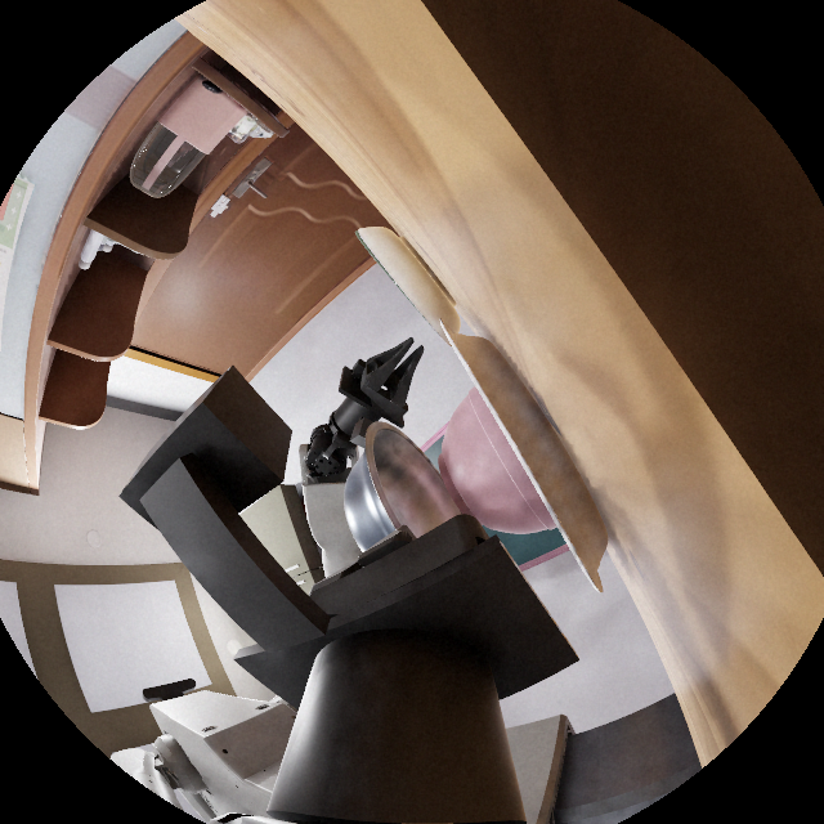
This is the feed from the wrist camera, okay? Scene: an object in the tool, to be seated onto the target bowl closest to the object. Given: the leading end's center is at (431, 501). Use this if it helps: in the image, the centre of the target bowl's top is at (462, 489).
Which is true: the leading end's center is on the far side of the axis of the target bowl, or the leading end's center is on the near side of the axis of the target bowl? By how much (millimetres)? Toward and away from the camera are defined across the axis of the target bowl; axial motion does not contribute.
Unclear from this view: somewhere between 10 mm to the near side and 5 mm to the far side. A closer look or another angle would help.

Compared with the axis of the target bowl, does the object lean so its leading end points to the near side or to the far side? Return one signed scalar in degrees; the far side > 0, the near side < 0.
4

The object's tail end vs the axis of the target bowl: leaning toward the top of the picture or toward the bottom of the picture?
down

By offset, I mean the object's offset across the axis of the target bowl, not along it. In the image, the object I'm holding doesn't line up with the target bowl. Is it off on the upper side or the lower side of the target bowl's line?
upper
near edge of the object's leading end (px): (393, 520)
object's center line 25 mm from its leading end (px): (406, 515)
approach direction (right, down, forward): [0.79, -0.55, -0.29]
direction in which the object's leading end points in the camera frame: [0.80, -0.56, -0.21]
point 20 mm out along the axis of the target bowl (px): (441, 500)
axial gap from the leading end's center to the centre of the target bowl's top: 25 mm
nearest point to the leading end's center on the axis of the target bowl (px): (436, 503)
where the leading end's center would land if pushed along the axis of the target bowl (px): (458, 486)
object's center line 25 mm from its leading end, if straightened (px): (407, 514)
